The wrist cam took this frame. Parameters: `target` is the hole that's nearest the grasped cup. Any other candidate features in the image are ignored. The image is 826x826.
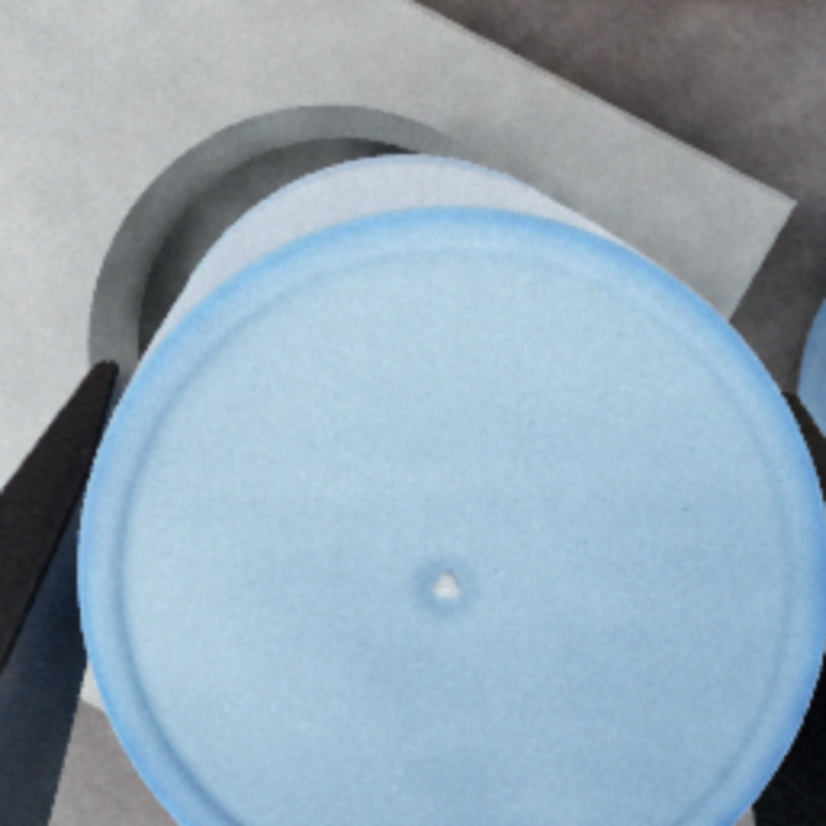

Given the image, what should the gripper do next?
Shift the grasped cup 0.0140 m left and 0.0095 m up in the image. Then push it straight in.

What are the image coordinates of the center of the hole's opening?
(325, 348)

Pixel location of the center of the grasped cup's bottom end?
(404, 408)

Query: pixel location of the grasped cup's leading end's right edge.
(658, 409)

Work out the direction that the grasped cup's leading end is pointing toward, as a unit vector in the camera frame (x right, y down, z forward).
[0.06, -0.08, 1.00]

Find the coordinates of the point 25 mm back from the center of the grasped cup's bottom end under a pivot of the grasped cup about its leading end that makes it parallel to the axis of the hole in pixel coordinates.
(405, 423)

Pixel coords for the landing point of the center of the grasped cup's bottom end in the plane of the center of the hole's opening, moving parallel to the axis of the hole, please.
(404, 402)

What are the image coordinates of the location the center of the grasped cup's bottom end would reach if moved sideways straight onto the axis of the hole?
(321, 351)
